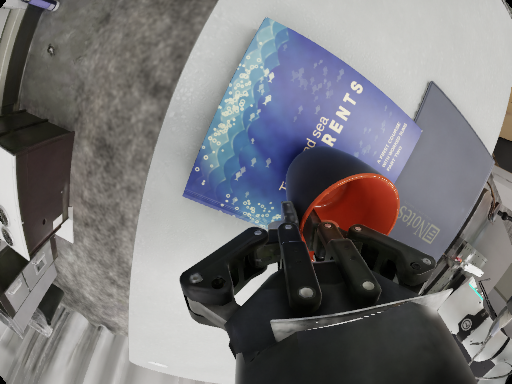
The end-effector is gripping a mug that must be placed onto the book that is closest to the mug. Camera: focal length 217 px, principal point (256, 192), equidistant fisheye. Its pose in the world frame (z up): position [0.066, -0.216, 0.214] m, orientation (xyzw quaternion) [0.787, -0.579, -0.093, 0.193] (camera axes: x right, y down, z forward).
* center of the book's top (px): (320, 156)
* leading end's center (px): (317, 177)
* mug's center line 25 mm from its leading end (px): (326, 188)
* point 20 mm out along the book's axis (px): (326, 162)
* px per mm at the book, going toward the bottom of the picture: 0.9
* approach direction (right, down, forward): [-0.08, -0.41, 0.91]
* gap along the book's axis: 10 mm
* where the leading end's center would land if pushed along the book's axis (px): (314, 174)

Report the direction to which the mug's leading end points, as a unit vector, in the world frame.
[0.09, 0.05, -1.00]

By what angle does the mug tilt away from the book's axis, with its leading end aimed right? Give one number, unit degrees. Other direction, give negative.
-1

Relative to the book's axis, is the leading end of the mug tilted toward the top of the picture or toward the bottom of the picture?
up

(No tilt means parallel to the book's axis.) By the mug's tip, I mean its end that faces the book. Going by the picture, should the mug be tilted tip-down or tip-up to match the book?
tip-down

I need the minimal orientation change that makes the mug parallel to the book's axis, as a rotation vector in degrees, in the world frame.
[-3, 5, 0]

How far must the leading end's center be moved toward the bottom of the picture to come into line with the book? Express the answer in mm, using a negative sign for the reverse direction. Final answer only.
-20

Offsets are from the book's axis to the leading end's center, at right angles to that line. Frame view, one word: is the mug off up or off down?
down

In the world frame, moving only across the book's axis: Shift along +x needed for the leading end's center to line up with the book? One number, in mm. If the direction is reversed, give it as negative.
+20
